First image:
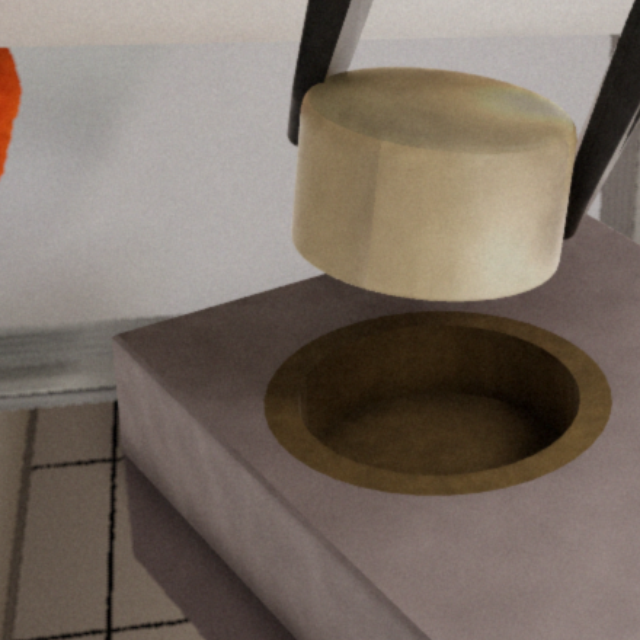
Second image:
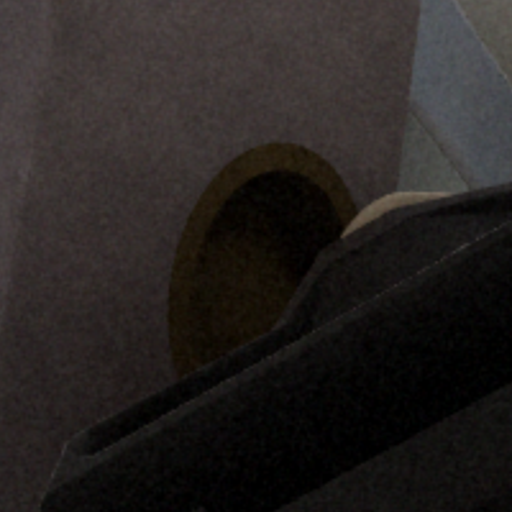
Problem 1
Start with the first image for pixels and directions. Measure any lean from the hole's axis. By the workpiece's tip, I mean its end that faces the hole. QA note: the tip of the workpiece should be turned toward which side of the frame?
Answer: Right
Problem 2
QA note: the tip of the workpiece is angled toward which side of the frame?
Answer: Left
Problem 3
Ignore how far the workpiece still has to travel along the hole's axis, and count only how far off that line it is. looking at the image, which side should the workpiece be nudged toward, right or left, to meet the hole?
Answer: right
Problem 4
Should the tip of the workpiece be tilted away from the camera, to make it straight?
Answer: Yes
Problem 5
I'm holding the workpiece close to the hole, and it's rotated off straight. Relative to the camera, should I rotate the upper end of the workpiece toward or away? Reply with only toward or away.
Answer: toward
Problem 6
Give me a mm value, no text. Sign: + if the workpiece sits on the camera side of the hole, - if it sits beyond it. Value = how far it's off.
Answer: 1
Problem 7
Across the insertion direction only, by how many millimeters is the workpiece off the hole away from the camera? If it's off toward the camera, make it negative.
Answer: -1 mm
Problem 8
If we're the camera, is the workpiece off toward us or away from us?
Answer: toward us
